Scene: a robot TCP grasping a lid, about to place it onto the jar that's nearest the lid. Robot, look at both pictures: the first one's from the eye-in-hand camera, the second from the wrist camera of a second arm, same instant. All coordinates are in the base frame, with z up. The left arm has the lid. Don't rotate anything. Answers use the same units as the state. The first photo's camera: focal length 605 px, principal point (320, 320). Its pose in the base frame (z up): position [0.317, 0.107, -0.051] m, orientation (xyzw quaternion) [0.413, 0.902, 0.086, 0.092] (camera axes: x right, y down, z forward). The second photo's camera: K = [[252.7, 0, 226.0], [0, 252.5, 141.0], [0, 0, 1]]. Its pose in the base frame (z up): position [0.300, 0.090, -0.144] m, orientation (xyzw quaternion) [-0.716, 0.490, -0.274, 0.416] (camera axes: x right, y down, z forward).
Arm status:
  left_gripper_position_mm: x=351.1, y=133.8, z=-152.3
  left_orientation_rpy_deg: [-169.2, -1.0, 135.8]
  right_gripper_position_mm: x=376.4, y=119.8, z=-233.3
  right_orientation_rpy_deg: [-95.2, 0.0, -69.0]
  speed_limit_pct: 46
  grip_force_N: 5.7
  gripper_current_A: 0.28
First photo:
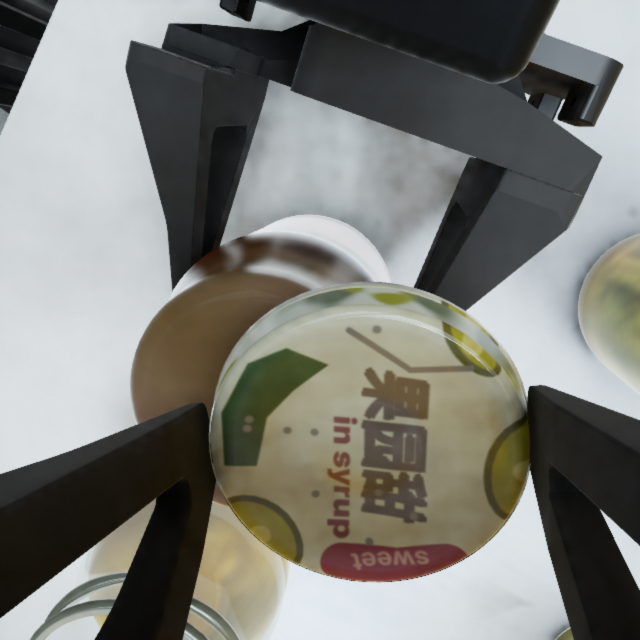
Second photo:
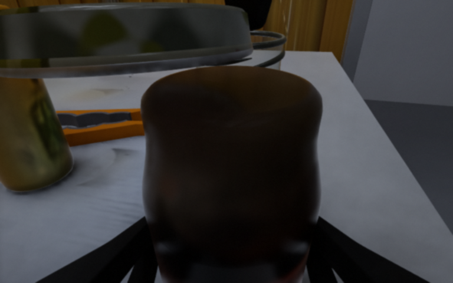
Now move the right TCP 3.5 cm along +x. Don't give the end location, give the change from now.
x=35.0, y=0.0, z=0.0
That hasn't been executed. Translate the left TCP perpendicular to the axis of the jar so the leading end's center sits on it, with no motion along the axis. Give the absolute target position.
x=366.6, y=114.4, z=-152.3
